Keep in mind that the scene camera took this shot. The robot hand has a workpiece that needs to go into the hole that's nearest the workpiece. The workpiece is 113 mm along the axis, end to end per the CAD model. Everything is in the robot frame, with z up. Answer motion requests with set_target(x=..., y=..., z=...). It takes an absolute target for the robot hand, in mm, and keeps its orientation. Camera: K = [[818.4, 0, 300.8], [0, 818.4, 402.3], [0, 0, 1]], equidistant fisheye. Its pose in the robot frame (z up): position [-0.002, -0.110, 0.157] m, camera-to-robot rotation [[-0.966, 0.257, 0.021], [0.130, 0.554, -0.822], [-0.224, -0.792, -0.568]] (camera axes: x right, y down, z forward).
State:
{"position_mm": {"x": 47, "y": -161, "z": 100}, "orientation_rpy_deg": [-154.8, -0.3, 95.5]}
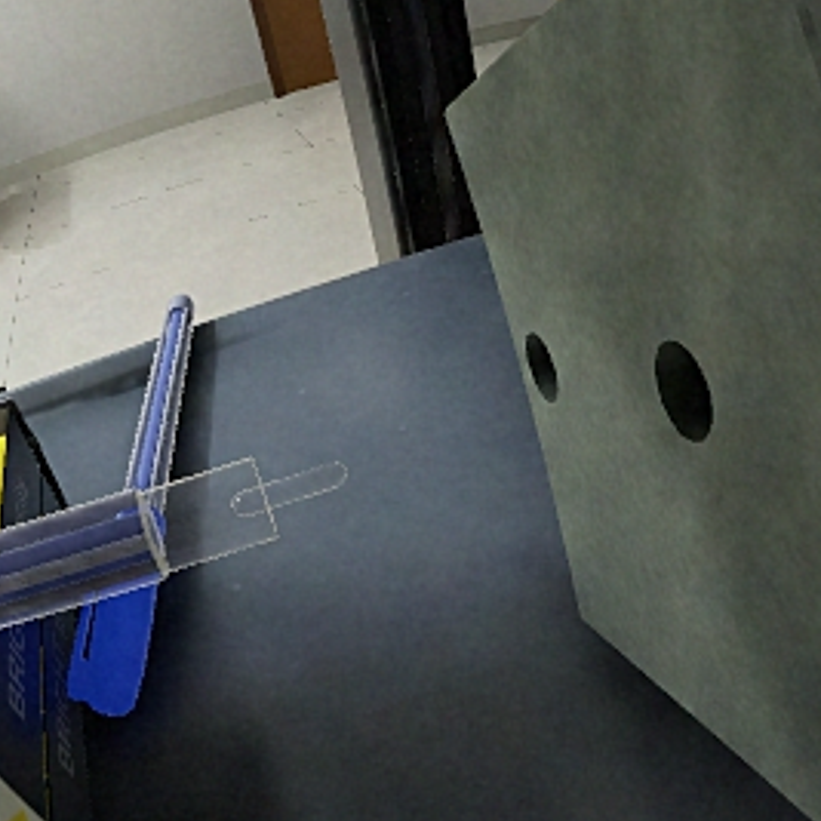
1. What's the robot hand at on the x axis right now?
47 mm
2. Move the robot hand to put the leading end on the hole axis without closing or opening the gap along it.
set_target(x=47, y=-158, z=98)
